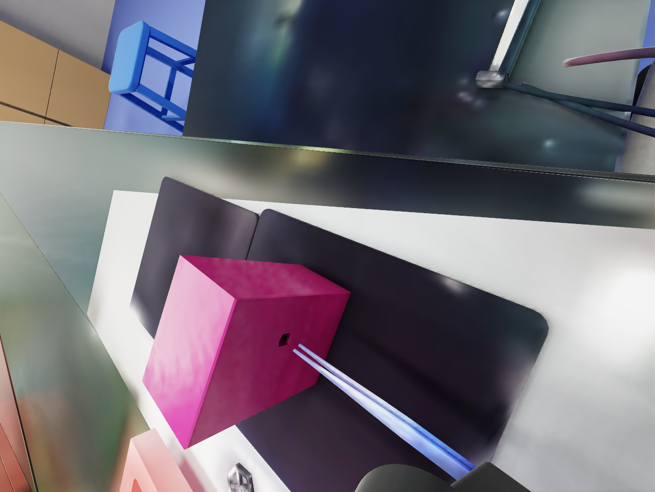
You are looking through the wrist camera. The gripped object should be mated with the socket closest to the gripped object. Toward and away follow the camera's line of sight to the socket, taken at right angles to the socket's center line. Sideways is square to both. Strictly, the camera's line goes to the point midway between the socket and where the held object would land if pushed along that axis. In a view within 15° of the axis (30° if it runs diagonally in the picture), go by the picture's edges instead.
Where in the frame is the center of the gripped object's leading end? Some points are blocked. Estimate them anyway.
[296, 347]

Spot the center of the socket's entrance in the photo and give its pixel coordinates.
[285, 339]

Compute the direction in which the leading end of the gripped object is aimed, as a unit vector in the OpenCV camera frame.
[-0.81, -0.42, 0.42]

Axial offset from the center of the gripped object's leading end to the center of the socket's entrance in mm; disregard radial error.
9.7 mm

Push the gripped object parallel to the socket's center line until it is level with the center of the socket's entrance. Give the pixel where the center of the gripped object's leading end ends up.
[280, 334]

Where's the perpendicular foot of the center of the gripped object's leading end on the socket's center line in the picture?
[300, 351]

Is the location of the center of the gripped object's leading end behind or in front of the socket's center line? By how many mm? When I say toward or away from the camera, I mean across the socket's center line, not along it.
5.5 mm in front

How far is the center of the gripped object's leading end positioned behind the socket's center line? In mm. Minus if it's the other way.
-5.5

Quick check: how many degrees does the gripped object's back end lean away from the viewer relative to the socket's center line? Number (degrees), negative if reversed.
10

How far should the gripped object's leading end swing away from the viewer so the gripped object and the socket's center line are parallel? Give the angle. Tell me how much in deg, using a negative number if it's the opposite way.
10

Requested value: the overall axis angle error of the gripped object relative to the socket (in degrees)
10
